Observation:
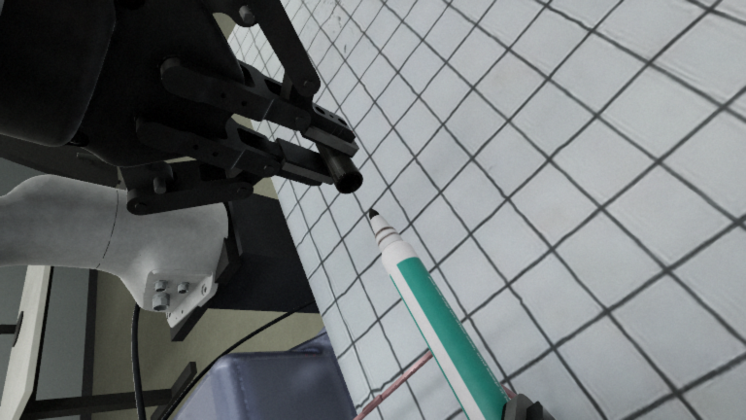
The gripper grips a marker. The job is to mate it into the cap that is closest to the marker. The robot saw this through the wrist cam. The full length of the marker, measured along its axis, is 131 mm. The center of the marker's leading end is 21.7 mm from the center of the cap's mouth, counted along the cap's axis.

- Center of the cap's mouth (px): (350, 183)
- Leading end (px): (370, 209)
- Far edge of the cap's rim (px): (354, 190)
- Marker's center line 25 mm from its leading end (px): (390, 243)
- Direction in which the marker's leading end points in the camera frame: [-0.40, -0.67, 0.62]
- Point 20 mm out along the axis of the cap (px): (363, 207)
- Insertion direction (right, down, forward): [-0.39, -0.66, 0.64]
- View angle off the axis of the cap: 45°
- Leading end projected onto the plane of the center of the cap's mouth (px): (355, 183)

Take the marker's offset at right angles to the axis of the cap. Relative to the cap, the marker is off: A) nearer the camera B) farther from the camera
B

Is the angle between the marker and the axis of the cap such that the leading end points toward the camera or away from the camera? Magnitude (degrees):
1° toward
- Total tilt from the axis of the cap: 1°
